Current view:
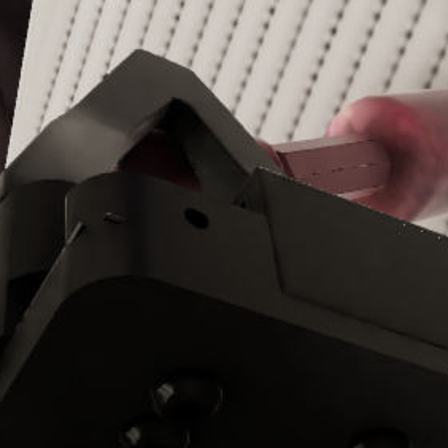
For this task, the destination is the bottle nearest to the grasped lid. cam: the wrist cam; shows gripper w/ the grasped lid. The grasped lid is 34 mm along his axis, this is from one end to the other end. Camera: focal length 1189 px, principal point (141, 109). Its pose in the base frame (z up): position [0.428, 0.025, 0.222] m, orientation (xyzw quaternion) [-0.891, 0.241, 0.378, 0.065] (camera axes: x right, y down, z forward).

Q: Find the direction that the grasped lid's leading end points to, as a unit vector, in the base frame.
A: [0.09, -0.26, -0.96]
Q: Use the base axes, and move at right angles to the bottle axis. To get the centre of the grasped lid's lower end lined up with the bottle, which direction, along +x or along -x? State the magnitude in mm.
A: 0 mm
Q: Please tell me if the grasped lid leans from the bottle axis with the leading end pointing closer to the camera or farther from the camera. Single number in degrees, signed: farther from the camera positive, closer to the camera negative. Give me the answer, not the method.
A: -10
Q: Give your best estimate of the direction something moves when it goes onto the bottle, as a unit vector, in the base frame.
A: [0.00, 0.00, -1.00]
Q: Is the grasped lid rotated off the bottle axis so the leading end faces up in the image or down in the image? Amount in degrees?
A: down, 12°
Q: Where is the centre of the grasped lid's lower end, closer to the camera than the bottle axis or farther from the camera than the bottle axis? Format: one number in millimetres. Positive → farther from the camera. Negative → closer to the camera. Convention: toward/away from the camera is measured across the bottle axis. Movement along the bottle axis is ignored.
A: 0
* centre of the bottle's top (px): (267, 180)
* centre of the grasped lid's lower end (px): (255, 183)
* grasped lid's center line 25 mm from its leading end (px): (137, 170)
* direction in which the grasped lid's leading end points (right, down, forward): [0.83, 0.12, 0.55]
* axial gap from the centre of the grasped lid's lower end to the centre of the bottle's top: 3 mm
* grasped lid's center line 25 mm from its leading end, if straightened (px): (156, 200)
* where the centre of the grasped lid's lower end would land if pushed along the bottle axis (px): (268, 180)
